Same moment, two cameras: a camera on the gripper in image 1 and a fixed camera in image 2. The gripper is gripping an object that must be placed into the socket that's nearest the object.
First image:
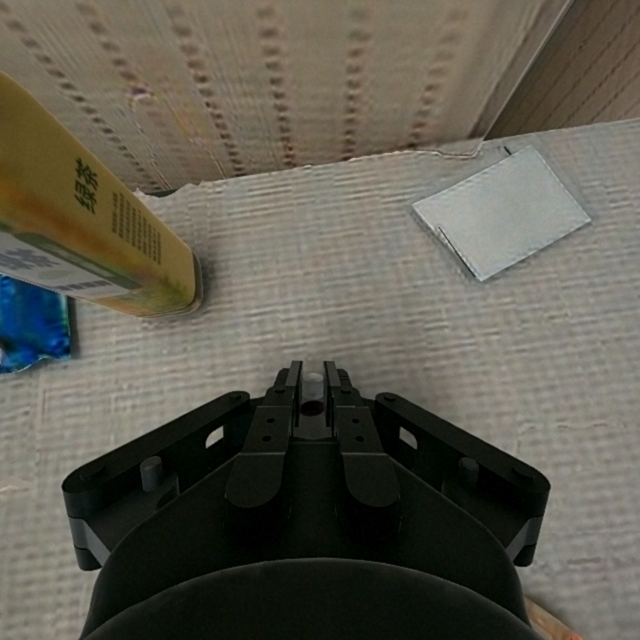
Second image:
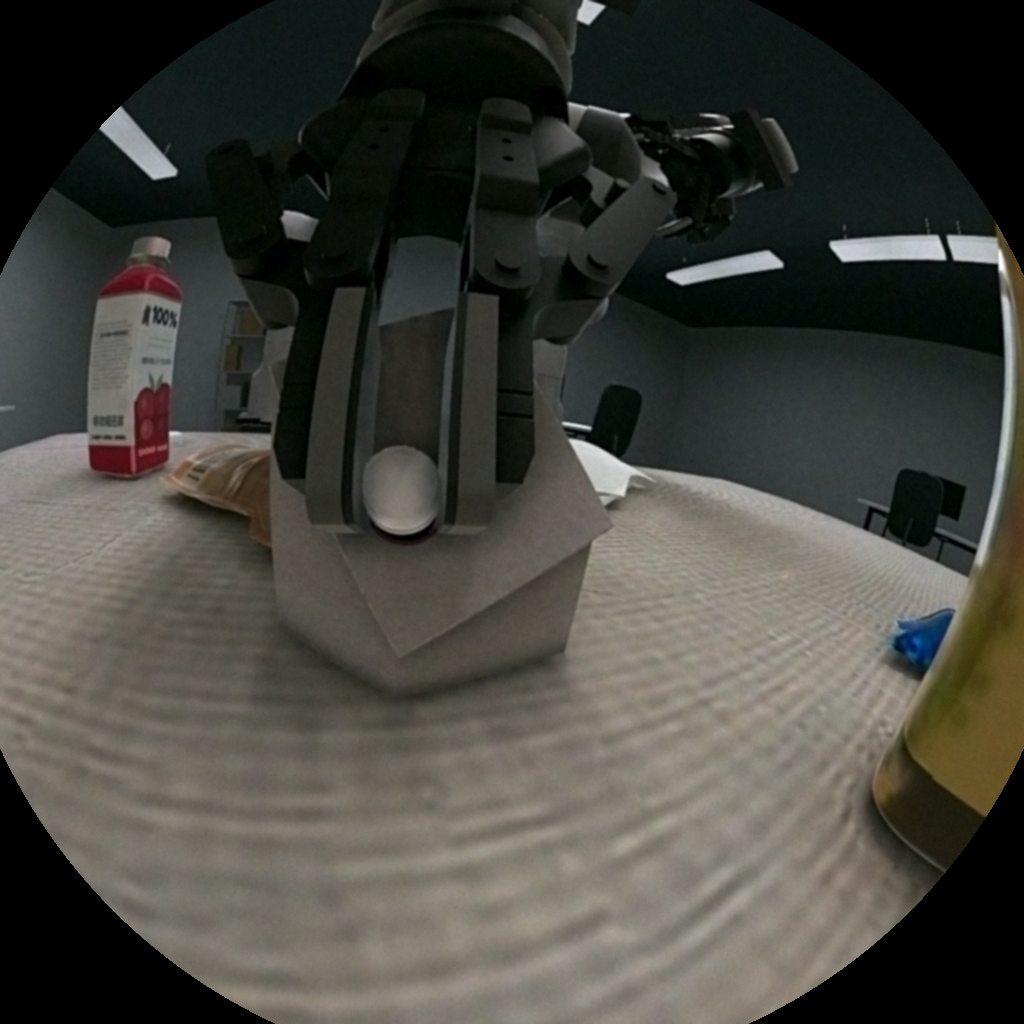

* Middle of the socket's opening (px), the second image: (405, 505)
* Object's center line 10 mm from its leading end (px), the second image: (400, 482)
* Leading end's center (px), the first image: (313, 393)
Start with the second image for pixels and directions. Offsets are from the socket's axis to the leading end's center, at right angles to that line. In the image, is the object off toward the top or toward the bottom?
Bottom
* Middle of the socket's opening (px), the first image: (312, 407)
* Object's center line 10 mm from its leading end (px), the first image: (313, 378)
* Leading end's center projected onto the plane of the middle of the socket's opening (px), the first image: (314, 407)
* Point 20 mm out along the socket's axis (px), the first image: (308, 378)
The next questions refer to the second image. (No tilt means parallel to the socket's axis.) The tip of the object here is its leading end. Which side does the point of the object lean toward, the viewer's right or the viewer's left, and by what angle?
The viewer's right, 7°
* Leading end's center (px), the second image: (402, 496)
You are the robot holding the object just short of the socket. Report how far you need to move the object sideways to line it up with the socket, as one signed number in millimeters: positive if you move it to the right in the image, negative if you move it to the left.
+1.6 mm
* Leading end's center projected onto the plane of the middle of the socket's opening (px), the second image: (397, 507)
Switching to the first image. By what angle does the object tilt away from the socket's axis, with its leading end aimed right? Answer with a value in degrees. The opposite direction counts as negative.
-7
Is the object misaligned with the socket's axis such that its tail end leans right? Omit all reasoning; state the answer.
Yes
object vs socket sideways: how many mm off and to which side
1.7 mm, right
